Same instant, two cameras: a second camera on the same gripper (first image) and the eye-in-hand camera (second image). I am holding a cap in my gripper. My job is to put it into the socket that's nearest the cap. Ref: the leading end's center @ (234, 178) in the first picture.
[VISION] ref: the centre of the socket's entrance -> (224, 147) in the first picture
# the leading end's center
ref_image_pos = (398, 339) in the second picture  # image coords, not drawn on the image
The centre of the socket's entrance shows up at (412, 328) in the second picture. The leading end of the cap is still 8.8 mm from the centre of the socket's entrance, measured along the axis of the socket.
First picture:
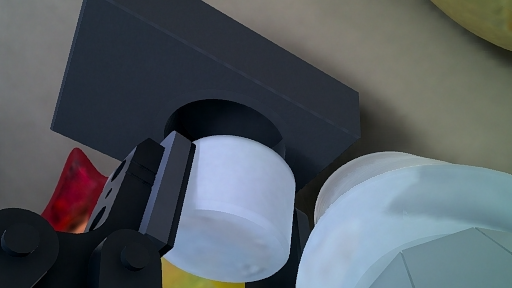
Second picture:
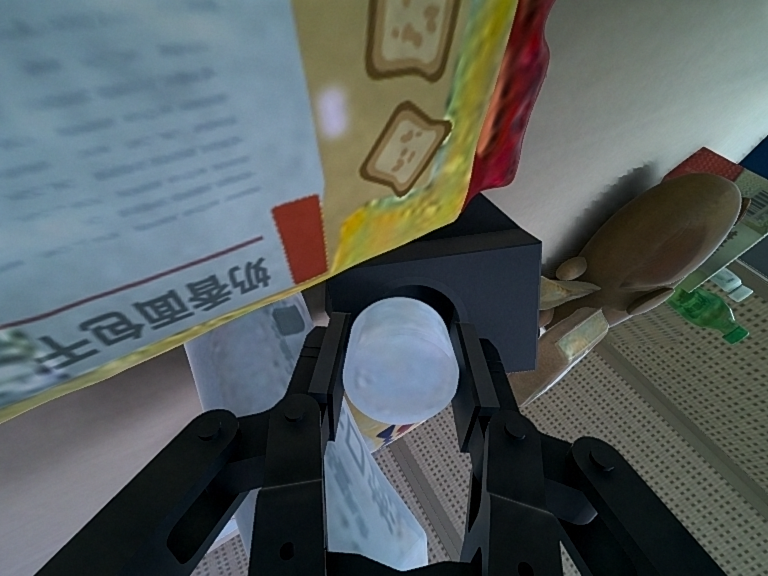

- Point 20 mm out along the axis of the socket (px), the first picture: (209, 197)
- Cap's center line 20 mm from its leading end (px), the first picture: (220, 234)
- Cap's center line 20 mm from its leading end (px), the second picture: (400, 372)
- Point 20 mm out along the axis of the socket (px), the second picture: (416, 357)
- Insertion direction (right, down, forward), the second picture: [0.01, -0.40, 0.92]
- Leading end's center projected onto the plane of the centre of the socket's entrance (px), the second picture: (397, 328)
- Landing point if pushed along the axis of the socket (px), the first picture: (239, 157)
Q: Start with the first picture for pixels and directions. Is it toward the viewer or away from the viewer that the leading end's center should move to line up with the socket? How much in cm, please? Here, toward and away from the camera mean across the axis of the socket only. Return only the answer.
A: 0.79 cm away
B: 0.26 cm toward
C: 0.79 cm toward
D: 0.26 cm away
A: B
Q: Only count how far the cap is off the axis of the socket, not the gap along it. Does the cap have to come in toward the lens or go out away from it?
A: in
